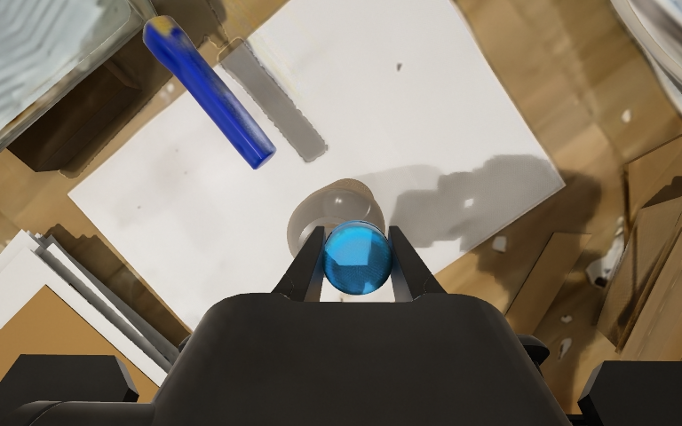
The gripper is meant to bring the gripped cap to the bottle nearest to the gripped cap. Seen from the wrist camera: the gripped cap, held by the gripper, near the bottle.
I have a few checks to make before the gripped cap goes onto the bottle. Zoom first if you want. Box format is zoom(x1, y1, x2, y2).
zoom(290, 140, 500, 350)
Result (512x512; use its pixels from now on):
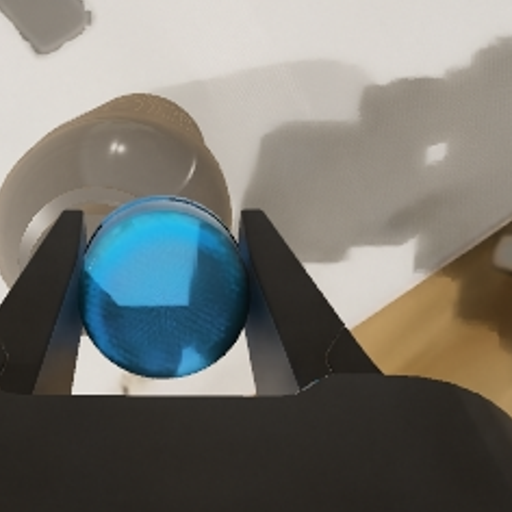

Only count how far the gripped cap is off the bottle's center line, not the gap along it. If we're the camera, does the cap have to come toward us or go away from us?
away from us

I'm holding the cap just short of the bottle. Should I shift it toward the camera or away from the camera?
I should shift it away from the camera.

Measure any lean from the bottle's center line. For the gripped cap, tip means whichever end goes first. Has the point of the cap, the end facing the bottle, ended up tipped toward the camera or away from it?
Away from it

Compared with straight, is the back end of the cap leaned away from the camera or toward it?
Toward the camera

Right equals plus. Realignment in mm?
-14.3 mm

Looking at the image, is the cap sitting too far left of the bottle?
No

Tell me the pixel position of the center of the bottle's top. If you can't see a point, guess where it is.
(90, 276)

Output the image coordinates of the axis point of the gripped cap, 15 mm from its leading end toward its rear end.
(164, 296)

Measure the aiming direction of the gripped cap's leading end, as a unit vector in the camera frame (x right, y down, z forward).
[0.02, -0.13, 0.99]

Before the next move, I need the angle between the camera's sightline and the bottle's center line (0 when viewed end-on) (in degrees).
18°

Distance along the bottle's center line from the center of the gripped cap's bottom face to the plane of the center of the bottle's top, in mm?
4.1 mm

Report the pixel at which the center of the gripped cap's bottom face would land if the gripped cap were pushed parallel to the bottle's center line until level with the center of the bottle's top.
(161, 269)

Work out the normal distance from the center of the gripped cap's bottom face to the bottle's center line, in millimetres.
14.5 mm
